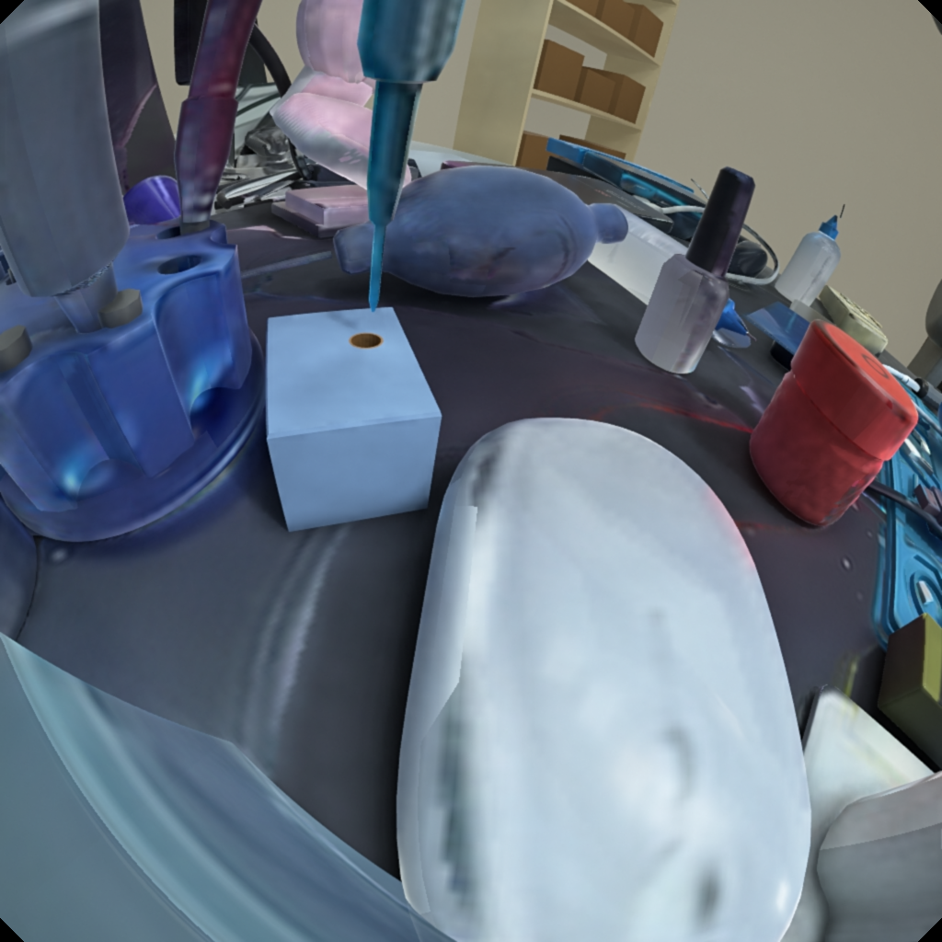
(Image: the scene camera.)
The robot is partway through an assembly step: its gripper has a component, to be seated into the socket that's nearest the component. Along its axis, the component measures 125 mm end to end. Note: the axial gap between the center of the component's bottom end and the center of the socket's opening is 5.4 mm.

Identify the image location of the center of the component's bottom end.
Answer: [373, 311]
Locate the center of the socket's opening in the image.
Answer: [366, 340]
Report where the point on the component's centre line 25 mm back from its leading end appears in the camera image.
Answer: [384, 184]
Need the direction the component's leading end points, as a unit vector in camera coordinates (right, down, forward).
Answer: [-0.19, 0.59, 0.79]
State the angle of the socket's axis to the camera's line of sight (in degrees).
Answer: 58.6
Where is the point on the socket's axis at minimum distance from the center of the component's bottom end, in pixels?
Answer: [367, 315]
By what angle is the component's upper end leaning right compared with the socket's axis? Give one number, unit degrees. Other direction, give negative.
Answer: 0.6
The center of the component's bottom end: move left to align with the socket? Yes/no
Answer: Yes
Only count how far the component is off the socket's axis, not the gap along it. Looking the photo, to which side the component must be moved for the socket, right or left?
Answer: Left
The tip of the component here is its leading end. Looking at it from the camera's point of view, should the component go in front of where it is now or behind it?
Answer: front
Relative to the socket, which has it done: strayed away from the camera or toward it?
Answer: away
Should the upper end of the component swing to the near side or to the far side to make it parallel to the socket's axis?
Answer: Far side
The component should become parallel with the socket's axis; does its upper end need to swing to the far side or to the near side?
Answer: Far side
